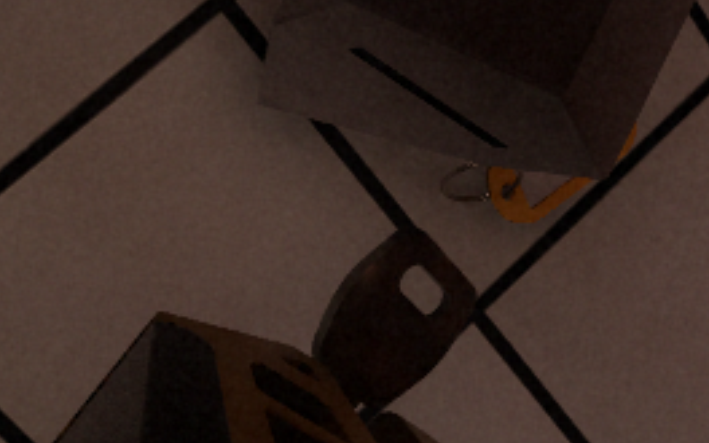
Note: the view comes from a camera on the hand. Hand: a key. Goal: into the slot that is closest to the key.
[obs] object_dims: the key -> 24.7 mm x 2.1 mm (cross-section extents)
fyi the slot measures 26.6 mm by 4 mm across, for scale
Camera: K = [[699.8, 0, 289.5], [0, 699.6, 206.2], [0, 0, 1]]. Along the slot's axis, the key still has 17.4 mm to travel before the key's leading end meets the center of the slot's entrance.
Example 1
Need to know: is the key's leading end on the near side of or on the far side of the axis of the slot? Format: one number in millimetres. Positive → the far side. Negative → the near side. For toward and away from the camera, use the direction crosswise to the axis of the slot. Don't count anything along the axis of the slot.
7
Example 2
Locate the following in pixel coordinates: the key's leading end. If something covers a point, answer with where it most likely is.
(448, 258)
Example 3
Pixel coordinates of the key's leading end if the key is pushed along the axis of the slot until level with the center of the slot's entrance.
(503, 148)
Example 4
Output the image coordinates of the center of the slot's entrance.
(431, 100)
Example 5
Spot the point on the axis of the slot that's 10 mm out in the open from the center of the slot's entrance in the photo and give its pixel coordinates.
(398, 166)
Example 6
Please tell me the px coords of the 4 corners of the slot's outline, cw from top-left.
(346, 49), (360, 46), (511, 148), (492, 146)
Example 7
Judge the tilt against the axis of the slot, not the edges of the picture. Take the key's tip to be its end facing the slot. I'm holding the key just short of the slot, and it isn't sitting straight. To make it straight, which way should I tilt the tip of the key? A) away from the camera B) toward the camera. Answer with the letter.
B
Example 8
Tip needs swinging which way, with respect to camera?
Toward the camera.
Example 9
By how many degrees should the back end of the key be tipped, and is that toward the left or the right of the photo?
13°, toward the right.
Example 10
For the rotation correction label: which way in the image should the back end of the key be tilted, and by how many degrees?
Right, 13°
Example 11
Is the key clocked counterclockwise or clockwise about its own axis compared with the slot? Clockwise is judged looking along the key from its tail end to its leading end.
clockwise
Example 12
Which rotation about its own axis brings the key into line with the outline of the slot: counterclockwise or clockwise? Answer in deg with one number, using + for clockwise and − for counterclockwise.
-17
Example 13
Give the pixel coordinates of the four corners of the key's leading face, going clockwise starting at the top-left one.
(409, 217), (419, 223), (483, 295), (473, 289)
